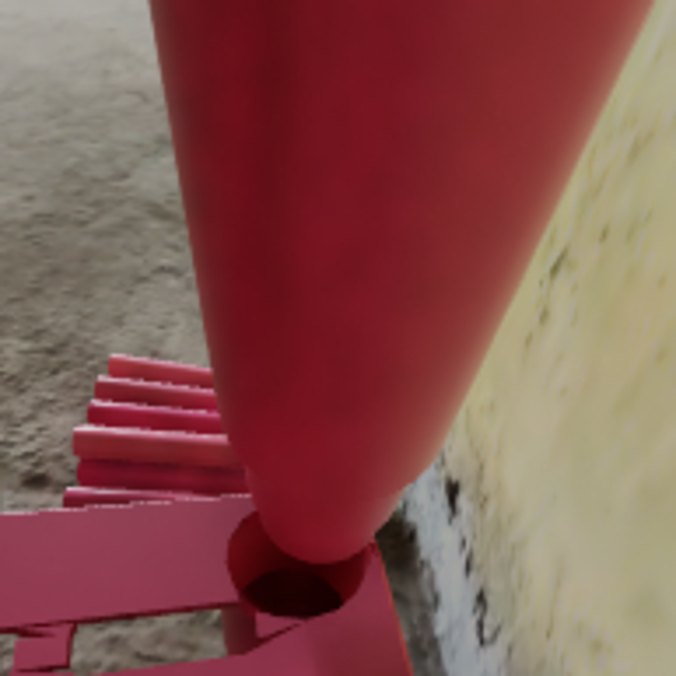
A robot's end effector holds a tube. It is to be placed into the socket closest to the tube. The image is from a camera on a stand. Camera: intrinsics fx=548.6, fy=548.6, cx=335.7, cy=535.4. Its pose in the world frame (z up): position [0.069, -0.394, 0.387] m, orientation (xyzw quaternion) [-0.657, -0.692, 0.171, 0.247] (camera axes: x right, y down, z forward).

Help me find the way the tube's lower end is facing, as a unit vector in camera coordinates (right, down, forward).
[-0.09, 0.41, 0.91]
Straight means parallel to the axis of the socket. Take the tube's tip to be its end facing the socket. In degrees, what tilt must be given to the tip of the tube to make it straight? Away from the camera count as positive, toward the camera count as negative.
-10°
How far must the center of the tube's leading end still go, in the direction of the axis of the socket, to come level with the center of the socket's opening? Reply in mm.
7.2 mm
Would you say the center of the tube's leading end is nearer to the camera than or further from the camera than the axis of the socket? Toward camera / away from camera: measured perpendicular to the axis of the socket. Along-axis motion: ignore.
Further
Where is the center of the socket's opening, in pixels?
(297, 556)
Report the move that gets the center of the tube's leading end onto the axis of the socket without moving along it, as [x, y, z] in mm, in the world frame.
[4.4, -2.7, 0.0]
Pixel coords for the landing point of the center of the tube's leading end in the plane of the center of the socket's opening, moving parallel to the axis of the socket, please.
(316, 533)
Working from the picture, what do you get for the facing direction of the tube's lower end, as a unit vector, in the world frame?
[-0.17, 0.02, -0.98]
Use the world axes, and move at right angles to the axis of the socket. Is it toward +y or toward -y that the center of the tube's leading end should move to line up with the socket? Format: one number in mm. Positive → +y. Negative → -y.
-2.7
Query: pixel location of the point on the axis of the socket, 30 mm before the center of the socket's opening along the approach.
(313, 409)
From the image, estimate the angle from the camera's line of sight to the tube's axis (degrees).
28
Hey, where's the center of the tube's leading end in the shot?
(320, 506)
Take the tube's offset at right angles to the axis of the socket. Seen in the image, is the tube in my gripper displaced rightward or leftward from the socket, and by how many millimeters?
Rightward, 2.4 mm
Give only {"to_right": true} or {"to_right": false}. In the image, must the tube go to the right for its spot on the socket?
{"to_right": false}
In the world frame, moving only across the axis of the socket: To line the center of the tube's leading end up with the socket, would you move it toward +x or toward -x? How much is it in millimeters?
4.4 mm +x
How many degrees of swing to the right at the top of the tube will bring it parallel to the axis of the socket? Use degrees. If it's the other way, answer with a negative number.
+1
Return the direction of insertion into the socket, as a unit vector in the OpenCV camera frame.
[-0.12, 0.56, 0.82]
